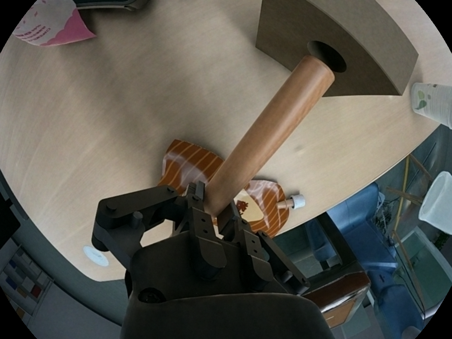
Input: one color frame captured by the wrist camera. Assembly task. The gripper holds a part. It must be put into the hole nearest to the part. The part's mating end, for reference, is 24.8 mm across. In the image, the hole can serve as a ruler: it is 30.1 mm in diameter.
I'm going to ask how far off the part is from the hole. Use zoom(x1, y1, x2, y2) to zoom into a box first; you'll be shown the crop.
zoom(200, 0, 390, 190)
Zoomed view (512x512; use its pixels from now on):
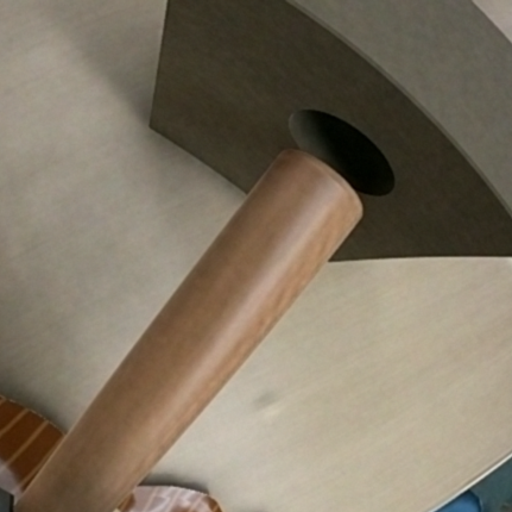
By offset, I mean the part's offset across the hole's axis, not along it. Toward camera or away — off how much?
1.8 mm away from the camera.
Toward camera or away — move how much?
1.8 mm toward the camera.
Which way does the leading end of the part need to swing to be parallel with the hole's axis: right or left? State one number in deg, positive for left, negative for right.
+3
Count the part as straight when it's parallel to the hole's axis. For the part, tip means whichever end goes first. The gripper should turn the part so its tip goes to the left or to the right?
So the tip goes to the left.
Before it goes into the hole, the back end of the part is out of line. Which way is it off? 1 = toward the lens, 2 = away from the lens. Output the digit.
2
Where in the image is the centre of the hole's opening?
(341, 154)
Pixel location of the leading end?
(325, 179)
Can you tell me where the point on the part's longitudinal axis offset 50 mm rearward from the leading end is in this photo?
(207, 329)
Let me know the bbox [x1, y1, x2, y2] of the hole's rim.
[289, 109, 394, 195]
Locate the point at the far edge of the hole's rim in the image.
(327, 174)
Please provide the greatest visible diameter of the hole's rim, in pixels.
125 px
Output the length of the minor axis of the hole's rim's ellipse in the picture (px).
54 px
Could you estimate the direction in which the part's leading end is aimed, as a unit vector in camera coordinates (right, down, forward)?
[0.54, -0.69, -0.48]
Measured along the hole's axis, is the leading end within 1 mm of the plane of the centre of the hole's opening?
No
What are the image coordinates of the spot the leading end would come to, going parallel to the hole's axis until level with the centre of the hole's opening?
(340, 157)
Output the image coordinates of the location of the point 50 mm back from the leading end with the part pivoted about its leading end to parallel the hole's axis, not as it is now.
(213, 336)
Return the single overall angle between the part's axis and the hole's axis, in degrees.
9 degrees
